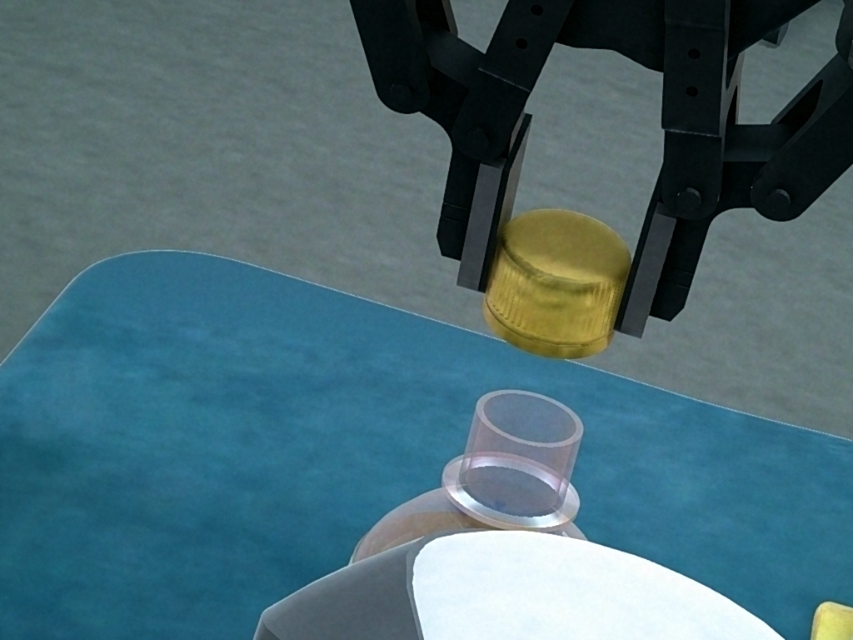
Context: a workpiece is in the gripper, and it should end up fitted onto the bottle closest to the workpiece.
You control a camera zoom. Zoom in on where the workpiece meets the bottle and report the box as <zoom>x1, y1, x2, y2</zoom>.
<zoom>340, 130, 690, 480</zoom>
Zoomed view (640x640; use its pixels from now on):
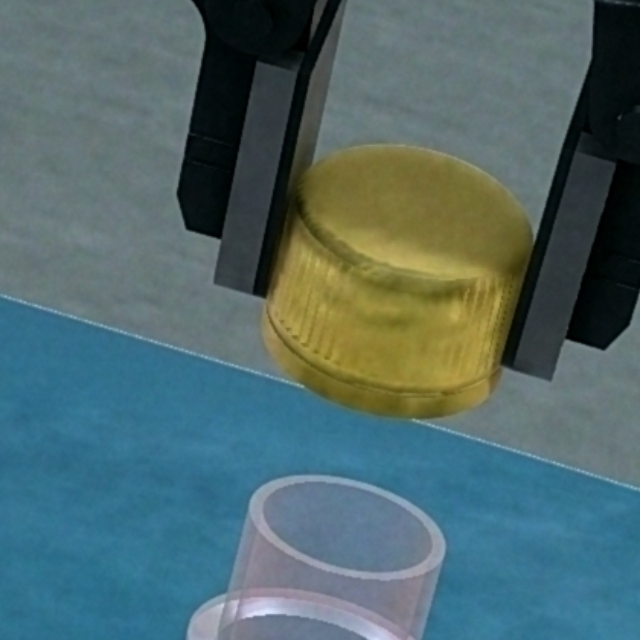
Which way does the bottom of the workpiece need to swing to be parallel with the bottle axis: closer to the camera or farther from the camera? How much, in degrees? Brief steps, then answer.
Bottom at x=382, y=342
20 mm back along its center line: x=415, y=211
If it were straight, that would be at x=422, y=199
The difference has a component of 10.8 px closer to the camera
At about 3.38 px/mm, that's 10.8 / 3.38 = 3.2 mm
Its rear end leans asin(3.2 / 20) = 9° that way, so its bottom points farther from the camera
Answer: 9° closer
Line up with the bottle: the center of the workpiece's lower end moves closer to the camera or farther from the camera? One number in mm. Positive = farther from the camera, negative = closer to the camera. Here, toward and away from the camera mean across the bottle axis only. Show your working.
Bottom at x=382, y=342, bottle at x=347, y=525
Gap along the axis ≈ 24.8 mm
Pushed straight on, it lands at x=335, y=514
Its miss has a component of 7.6 px farther from the camera
Scale that way ≈ 3.75 px/mm
Offset = 7.6 / 3.75 = 2.0 mm
Answer: -2.0
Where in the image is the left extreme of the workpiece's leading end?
x=262, y=312
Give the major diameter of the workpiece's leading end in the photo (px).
247
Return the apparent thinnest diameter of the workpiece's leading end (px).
141
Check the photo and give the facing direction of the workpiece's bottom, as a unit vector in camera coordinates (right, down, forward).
[-0.17, 0.79, 0.58]
